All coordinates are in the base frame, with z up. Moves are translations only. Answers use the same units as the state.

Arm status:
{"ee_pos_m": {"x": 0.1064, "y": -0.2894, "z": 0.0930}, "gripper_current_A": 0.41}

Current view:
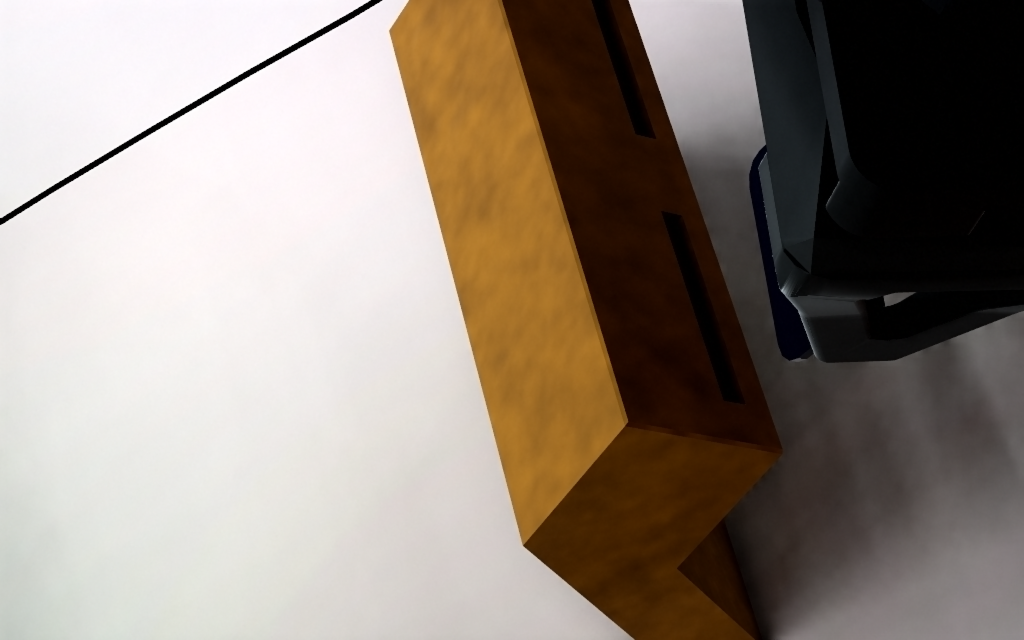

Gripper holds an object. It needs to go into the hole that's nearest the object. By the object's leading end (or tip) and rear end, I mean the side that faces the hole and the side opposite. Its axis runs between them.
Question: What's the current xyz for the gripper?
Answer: {"x": 0.1064, "y": -0.2894, "z": 0.0930}

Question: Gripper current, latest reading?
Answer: 0.41 A
